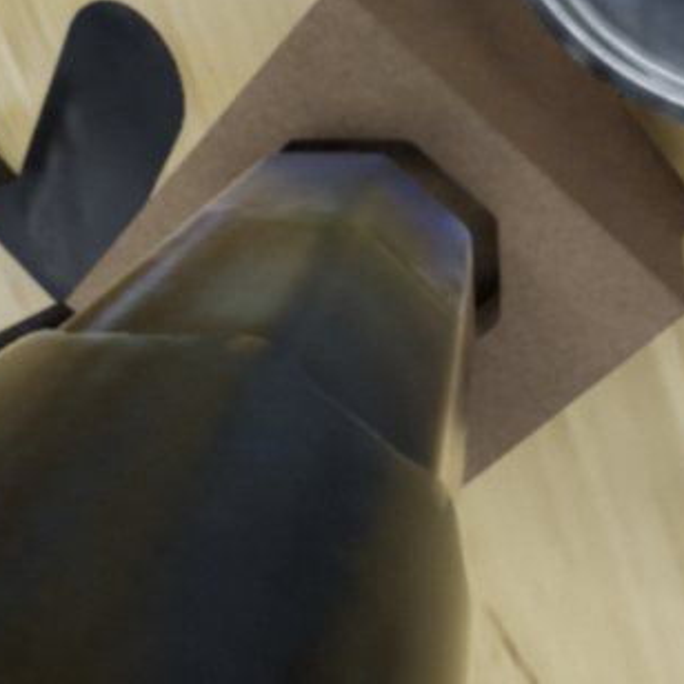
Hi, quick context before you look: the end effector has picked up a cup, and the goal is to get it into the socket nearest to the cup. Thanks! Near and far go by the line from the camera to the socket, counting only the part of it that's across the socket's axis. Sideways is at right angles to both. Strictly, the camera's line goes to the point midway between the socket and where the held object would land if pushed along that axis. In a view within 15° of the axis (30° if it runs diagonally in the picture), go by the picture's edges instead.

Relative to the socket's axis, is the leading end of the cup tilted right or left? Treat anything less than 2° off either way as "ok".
ok
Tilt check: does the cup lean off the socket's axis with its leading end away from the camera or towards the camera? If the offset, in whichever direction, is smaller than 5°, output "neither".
neither
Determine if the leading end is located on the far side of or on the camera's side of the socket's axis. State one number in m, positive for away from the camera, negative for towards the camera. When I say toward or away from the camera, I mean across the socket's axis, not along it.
-0.0074
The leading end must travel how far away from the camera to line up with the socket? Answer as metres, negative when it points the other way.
0.0074
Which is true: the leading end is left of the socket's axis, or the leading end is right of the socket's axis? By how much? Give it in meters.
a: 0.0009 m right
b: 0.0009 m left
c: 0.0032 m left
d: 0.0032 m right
c
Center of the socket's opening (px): [363, 268]
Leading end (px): [341, 276]
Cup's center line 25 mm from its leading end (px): [307, 343]
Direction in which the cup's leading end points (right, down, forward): [0.13, -0.46, 0.88]
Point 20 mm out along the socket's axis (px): [341, 316]
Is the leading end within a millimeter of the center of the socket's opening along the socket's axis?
No
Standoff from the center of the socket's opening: 0.0184 m
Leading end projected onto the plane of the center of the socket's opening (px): [362, 234]
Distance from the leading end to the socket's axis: 0.0081 m
